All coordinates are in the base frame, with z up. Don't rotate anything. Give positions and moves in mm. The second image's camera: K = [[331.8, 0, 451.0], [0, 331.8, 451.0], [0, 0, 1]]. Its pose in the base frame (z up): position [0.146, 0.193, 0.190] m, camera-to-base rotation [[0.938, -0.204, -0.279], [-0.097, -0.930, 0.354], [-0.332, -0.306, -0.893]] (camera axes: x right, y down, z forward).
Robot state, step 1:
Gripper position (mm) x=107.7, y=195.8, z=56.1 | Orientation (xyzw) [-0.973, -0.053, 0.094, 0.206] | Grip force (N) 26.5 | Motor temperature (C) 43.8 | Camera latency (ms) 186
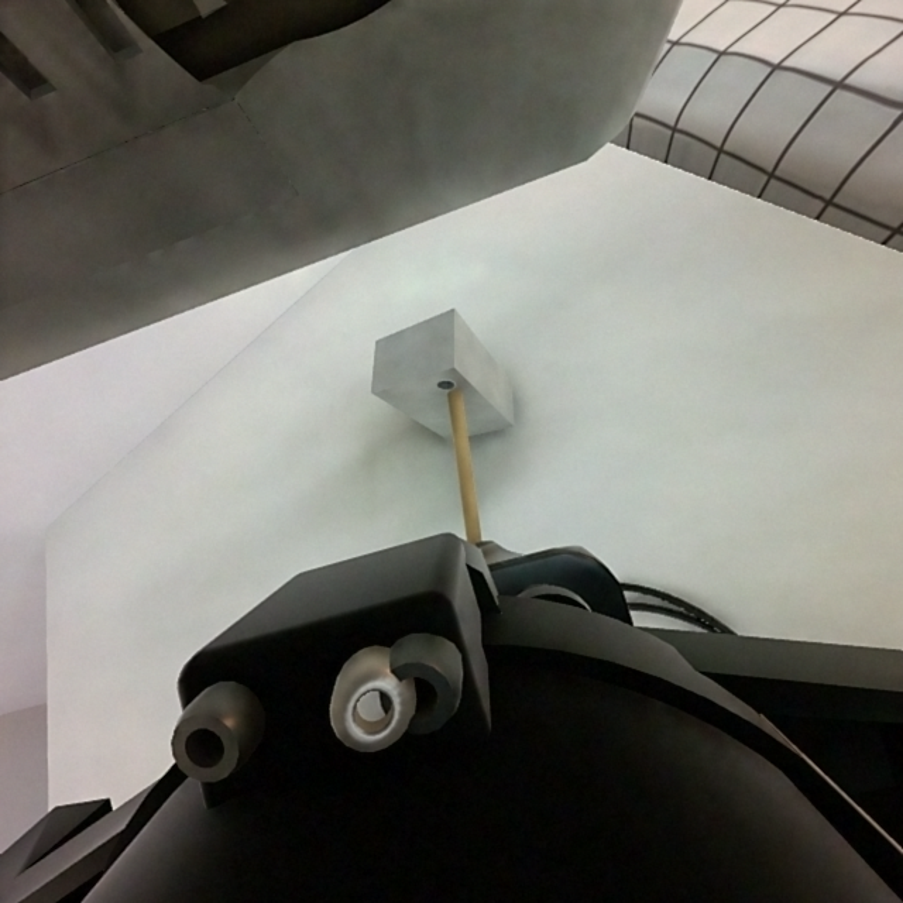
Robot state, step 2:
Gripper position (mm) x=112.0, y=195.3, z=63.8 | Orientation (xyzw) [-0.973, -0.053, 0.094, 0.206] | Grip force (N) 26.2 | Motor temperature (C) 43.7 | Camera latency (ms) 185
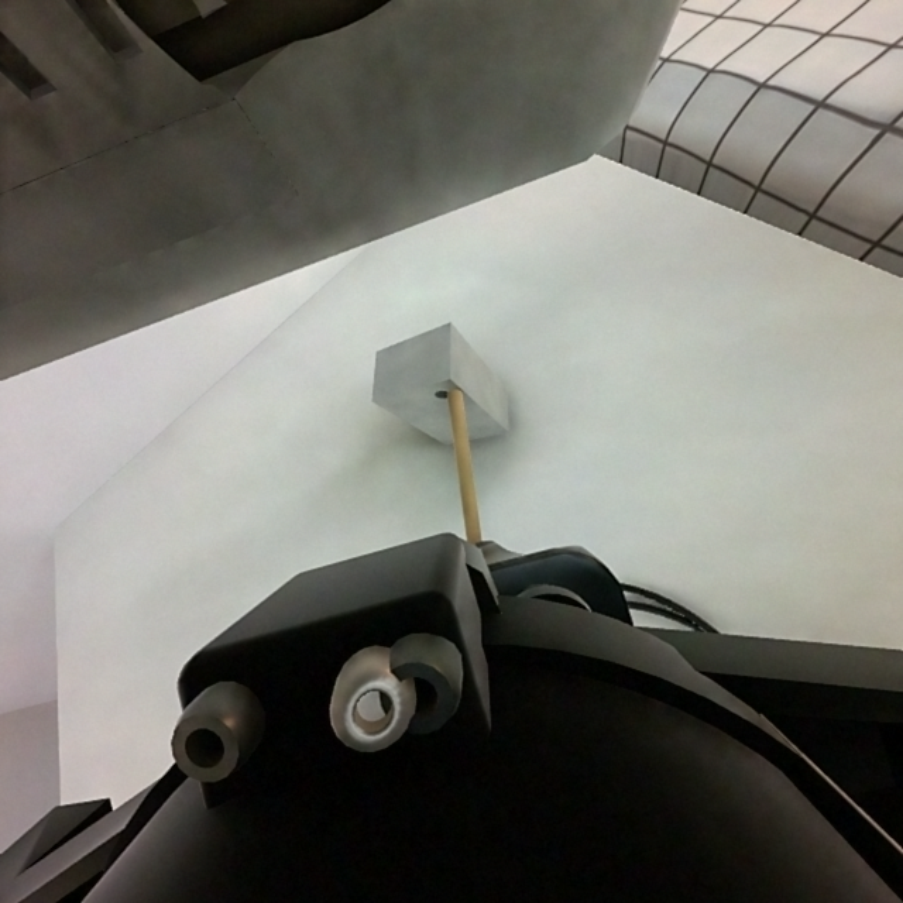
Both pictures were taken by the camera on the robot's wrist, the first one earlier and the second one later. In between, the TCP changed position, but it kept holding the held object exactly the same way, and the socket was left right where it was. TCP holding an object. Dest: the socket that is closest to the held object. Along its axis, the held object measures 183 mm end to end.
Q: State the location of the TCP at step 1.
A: x=107.7, y=195.8, z=56.1

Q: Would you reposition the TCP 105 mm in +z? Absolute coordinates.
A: x=112.0, y=195.3, z=168.8
